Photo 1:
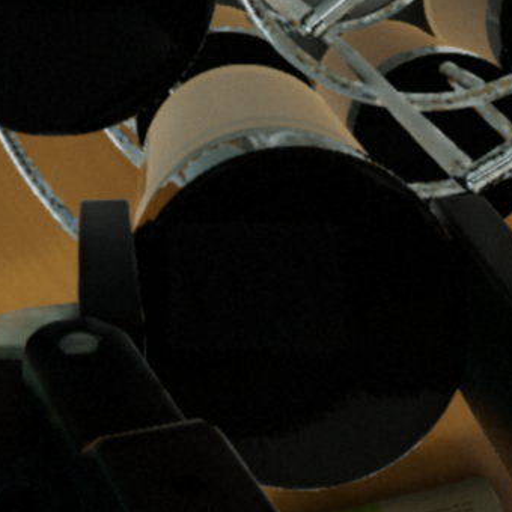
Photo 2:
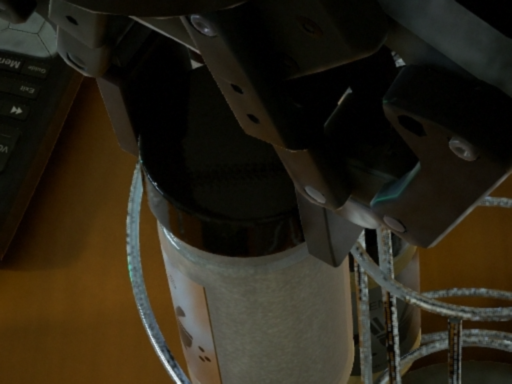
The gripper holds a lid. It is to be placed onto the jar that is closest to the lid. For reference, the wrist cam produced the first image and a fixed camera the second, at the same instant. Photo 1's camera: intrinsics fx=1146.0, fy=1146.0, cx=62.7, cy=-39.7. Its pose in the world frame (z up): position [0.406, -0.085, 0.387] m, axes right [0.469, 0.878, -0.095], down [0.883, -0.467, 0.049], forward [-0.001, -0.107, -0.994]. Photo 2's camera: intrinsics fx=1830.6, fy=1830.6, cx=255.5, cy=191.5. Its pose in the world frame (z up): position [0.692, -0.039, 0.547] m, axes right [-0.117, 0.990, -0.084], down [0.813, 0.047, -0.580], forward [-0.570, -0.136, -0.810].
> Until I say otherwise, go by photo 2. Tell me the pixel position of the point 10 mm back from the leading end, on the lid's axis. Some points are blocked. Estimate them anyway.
[244, 144]
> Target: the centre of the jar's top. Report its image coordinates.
[247, 192]
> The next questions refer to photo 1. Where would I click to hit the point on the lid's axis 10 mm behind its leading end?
[294, 313]
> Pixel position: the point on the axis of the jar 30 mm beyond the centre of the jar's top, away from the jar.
[297, 348]
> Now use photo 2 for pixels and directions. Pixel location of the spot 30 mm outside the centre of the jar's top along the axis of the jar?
[235, 109]
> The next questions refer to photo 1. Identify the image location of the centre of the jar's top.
[275, 270]
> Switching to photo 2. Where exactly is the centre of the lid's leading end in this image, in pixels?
[244, 172]
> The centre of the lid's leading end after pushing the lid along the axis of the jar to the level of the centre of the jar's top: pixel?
[248, 194]
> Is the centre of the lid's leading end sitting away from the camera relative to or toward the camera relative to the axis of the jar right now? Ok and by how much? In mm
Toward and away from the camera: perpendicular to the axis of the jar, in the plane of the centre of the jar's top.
toward, 0.5 mm
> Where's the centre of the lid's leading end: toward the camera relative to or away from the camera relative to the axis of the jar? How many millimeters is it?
toward, 0.5 mm
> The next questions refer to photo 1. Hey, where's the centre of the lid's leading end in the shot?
[283, 291]
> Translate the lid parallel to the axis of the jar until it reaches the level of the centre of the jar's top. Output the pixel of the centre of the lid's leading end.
[277, 272]
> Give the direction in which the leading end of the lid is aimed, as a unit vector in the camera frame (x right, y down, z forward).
[0.04, 0.00, 1.00]
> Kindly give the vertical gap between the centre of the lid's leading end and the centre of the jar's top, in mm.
8.3 mm
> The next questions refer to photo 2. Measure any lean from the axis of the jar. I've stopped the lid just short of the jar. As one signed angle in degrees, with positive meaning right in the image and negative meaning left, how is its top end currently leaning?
4.3°
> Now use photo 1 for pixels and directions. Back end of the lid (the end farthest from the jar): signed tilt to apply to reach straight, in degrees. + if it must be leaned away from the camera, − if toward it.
1.6°
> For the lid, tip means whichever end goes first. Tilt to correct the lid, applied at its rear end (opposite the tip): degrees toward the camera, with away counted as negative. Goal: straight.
-1.6°
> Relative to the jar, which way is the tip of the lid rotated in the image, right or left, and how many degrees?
Left, 3.9 degrees
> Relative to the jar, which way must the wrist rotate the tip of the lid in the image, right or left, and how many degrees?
Right, 3.9 degrees
